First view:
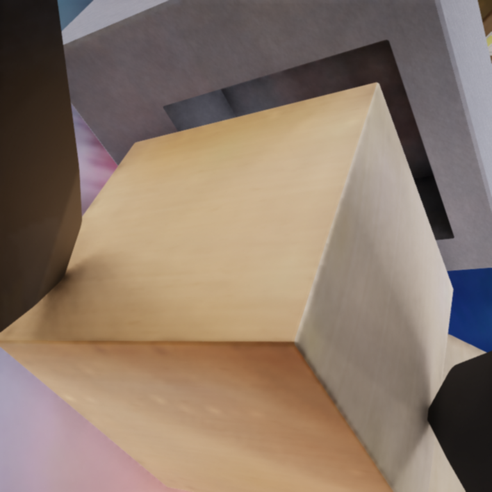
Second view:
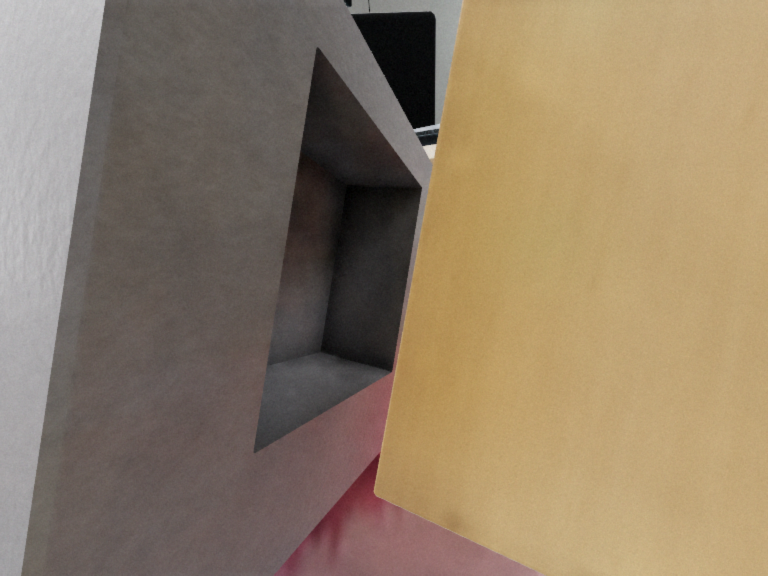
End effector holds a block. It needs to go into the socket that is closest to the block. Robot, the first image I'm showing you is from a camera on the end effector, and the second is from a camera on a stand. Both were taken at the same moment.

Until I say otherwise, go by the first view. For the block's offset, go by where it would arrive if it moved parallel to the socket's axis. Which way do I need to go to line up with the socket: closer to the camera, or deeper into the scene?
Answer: Deeper into the scene.
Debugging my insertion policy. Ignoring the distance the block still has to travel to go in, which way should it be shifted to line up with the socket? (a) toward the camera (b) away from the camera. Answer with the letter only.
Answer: b
